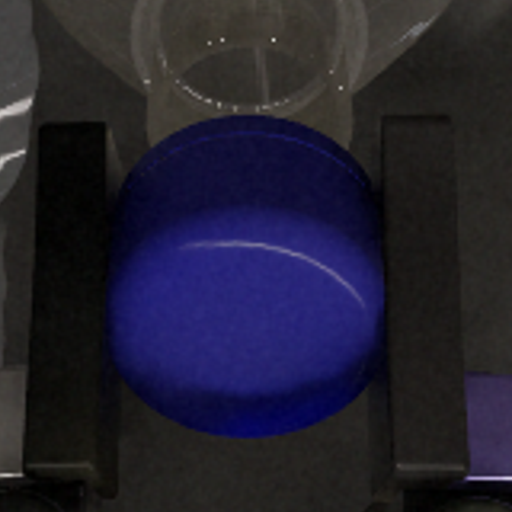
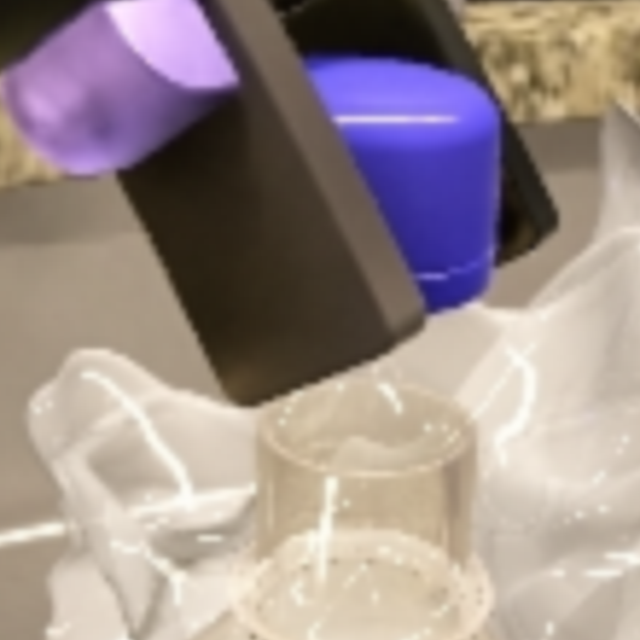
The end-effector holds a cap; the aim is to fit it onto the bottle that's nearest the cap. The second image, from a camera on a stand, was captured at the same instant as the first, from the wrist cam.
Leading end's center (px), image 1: (246, 232)
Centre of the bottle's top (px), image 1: (249, 126)
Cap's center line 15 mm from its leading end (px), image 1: (246, 316)
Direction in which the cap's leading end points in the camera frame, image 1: [0.03, -0.60, 0.80]
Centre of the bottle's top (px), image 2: (366, 425)
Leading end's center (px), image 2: (353, 263)
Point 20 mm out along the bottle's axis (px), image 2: (368, 252)
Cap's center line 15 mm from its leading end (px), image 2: (359, 126)
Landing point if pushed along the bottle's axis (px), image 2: (351, 419)
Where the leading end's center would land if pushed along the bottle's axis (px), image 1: (246, 141)
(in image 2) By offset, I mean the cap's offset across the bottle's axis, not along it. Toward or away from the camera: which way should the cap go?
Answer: Toward the camera
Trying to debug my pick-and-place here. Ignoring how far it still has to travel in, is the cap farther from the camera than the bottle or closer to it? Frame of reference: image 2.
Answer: Farther
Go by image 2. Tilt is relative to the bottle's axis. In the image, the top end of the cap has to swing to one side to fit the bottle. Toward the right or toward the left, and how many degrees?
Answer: Toward the left, 3°
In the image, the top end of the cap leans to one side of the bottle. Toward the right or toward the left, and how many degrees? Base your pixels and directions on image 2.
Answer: Toward the right, 3°
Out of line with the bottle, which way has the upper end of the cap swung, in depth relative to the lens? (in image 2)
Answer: Toward the lens
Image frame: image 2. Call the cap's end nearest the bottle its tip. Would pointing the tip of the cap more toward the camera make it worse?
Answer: No
